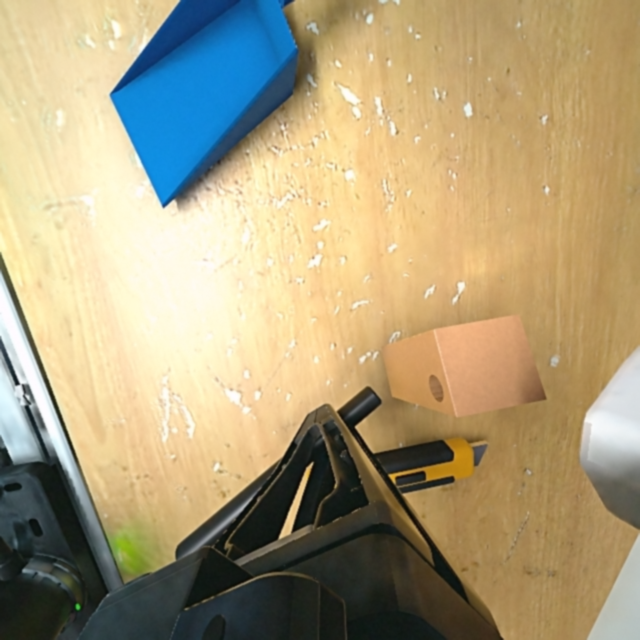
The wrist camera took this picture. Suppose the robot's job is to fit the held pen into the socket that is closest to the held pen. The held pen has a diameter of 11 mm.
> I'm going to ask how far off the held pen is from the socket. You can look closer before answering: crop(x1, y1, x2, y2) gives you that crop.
crop(310, 300, 480, 470)
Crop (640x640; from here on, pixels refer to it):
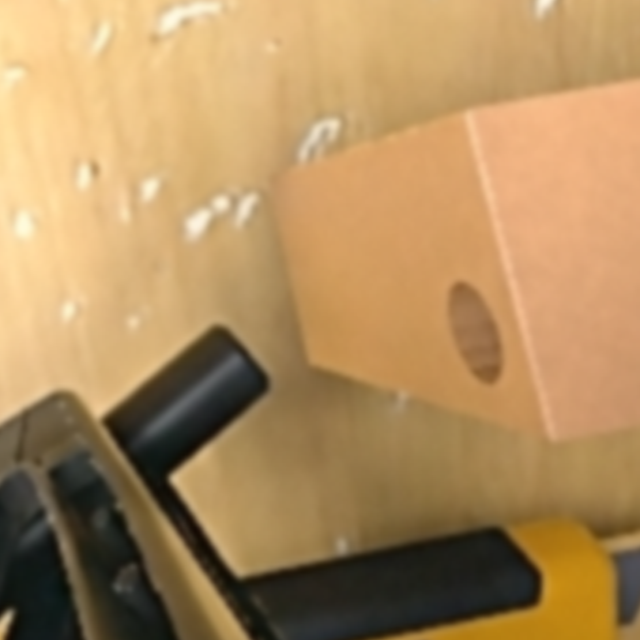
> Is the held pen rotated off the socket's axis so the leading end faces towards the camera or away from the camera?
Towards
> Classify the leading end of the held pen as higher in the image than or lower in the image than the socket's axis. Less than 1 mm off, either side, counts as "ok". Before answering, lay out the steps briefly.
Leading end at [247, 350], socket at [474, 332]
Gap along the axis ≈ 28.5 mm
Pushed straight in, it lands at [458, 310]
Its miss has a component of 24.1 px up in the image
Scale that way ≈ 8.24 px/mm
Offset = 24.1 / 8.24 = 2.9 mm
Answer: Higher
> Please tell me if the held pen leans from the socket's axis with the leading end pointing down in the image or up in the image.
Up
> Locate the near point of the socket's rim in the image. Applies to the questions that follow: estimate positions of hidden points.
[498, 328]
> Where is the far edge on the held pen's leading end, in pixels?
[243, 347]
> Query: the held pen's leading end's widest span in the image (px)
89 px
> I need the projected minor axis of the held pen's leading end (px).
1 px
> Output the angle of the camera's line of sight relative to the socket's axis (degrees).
65°
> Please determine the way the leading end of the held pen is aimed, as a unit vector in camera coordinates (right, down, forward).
[0.77, -0.64, 0.03]
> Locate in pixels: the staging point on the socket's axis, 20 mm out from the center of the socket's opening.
[322, 361]
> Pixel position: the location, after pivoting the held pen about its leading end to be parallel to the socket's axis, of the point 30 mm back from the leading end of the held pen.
[16, 394]
